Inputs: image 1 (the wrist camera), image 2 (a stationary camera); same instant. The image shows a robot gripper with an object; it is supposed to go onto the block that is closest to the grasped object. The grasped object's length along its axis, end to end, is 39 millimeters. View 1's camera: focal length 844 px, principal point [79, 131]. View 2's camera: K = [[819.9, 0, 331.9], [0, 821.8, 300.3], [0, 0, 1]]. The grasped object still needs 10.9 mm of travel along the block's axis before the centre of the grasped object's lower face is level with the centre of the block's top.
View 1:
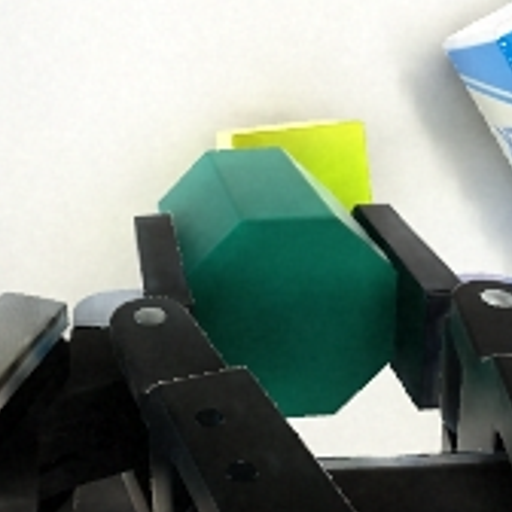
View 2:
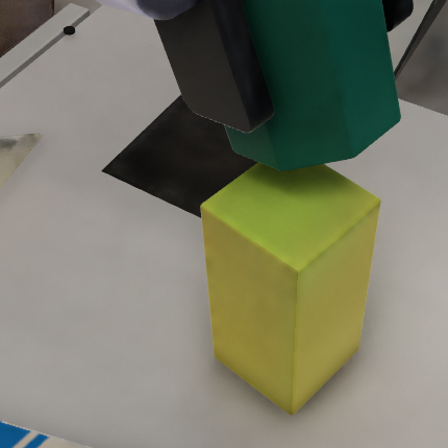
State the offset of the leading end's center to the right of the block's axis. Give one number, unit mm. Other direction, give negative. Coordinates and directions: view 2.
4.3
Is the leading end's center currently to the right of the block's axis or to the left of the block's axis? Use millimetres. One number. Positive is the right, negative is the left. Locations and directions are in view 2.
4.3
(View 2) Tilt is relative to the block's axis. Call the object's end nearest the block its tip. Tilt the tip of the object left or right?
Left
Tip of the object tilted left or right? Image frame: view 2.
Right
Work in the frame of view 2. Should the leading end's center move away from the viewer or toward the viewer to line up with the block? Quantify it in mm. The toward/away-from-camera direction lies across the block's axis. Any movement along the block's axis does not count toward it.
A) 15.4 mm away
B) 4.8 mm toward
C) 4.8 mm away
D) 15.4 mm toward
D
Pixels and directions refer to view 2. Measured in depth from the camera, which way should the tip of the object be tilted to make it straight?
Away from the camera
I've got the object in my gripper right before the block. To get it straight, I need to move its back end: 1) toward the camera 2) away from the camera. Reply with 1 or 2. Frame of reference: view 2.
1
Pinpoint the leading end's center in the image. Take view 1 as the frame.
[245, 231]
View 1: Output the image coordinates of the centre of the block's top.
[303, 191]
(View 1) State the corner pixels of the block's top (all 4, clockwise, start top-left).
[229, 133], [365, 119], [379, 250], [243, 262]
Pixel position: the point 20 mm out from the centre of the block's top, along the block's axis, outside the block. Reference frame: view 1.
[319, 199]
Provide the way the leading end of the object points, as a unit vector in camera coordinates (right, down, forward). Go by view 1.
[-0.01, -0.27, 0.96]
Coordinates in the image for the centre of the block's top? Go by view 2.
[292, 200]
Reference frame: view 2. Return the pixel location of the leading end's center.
[314, 118]
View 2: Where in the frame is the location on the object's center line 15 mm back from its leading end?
[299, 58]
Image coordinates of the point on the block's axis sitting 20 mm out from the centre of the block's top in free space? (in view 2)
[294, 130]
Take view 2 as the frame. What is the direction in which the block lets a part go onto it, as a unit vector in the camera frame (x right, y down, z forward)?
[-0.06, 0.62, 0.78]
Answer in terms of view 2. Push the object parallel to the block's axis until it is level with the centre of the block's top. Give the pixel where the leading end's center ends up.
[312, 155]
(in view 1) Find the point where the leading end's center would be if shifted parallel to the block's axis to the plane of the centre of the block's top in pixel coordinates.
[240, 225]
